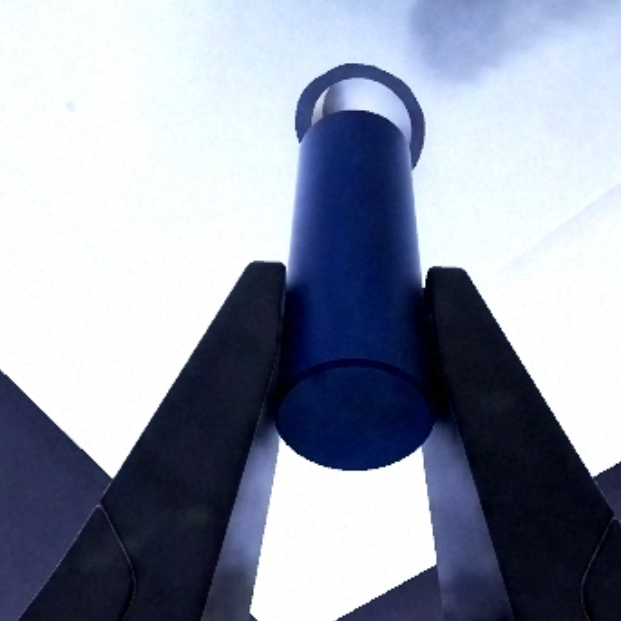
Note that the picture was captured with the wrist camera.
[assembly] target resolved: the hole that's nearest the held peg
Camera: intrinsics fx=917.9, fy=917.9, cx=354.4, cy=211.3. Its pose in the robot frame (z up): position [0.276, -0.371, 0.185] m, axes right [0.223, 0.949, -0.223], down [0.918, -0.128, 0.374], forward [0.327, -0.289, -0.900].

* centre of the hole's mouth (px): (360, 129)
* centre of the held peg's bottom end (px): (354, 157)
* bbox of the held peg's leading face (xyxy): [298, 107, 410, 203]
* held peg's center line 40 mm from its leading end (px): (351, 353)
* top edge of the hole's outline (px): (360, 77)
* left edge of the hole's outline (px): (310, 125)
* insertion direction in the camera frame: [0.22, -0.37, 0.90]
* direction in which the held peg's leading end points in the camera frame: [0.01, -0.57, 0.82]
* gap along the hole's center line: 20.9 mm
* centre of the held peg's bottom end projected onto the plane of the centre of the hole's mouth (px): (383, 116)
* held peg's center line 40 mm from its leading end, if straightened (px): (267, 281)

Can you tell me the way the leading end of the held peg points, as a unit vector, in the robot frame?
[-0.26, -0.16, -0.95]

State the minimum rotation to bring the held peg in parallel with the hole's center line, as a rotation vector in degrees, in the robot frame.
[9, -15, 0]

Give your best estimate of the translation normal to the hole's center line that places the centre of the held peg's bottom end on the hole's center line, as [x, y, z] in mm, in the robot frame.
[1.5, -4.2, 0.0]

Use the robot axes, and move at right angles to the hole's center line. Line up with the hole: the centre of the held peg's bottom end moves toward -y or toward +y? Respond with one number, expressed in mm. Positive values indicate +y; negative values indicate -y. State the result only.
-4.2

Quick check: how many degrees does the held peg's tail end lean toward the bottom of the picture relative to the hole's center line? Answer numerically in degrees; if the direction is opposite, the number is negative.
12

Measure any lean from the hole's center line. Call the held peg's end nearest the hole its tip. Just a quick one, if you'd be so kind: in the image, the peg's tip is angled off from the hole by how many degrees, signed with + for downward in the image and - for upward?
-12°

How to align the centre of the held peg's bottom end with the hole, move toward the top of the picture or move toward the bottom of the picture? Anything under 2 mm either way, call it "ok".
down

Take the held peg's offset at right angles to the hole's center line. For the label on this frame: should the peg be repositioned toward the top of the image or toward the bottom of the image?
Bottom
